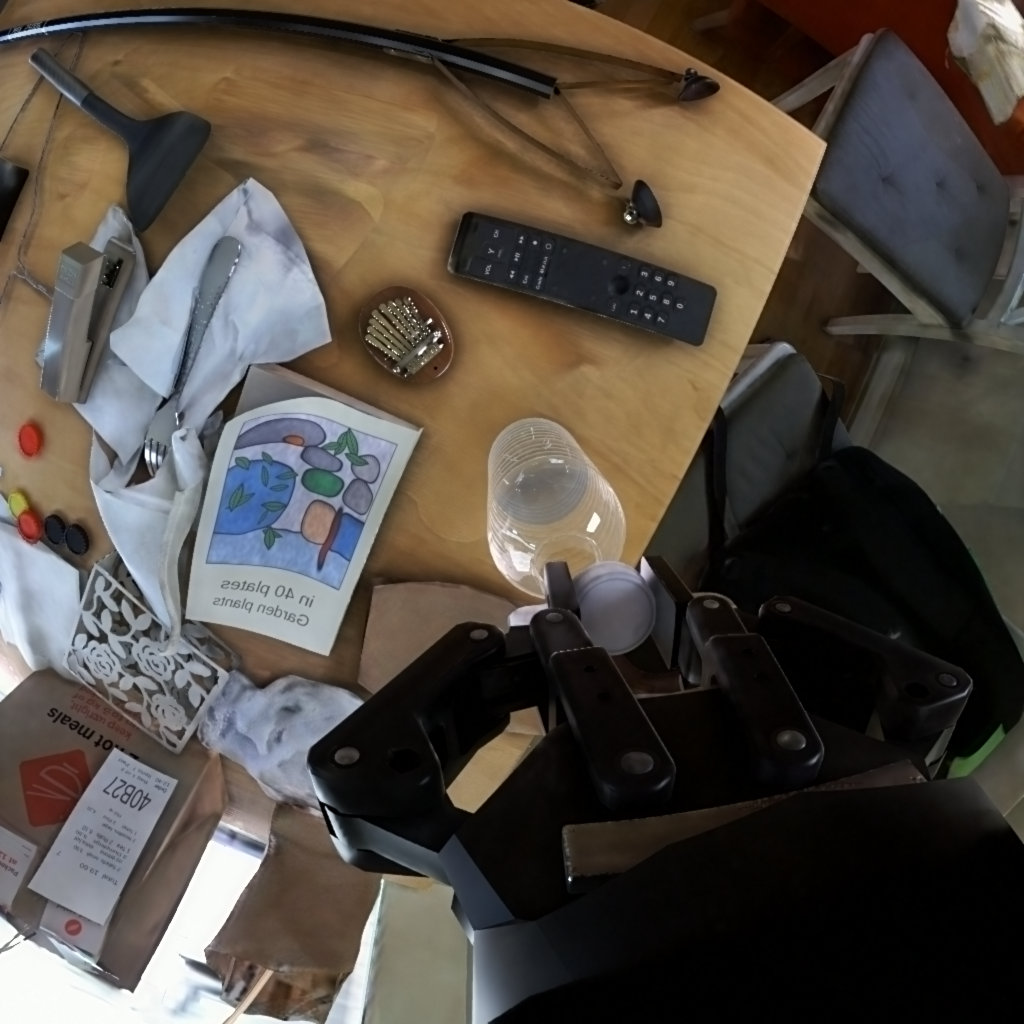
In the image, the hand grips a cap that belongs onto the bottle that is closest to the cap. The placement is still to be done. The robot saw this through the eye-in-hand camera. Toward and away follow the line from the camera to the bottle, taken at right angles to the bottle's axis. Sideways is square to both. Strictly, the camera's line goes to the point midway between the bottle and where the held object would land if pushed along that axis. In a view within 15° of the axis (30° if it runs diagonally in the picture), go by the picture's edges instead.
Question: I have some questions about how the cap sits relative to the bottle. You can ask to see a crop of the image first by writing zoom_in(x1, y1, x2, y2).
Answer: zoom_in(490, 490, 670, 670)
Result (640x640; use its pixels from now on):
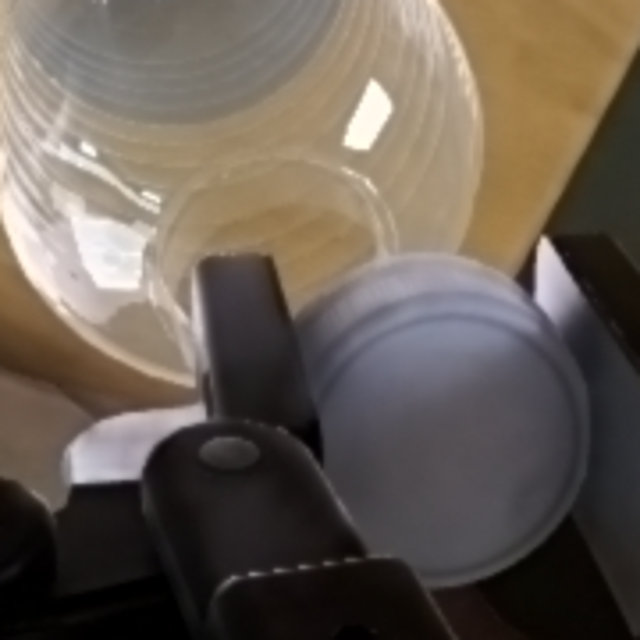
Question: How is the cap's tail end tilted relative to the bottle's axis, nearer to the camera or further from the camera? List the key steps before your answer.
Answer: If it were straight, the cap would be seen about 31° from end-on
It's seen about 22° from end-on
Its tail end leans 31 - 22 = 9° nearer to the camera, so its leading end points further from the camera
So: nearer
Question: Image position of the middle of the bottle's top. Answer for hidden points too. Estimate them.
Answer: (275, 270)
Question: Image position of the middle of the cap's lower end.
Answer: (415, 404)
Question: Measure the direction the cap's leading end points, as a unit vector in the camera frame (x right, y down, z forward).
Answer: [-0.01, -0.15, 0.99]
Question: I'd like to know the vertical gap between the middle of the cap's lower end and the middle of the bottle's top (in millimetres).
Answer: 35.6
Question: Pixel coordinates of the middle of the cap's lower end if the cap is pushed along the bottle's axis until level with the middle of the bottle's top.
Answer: (350, 246)
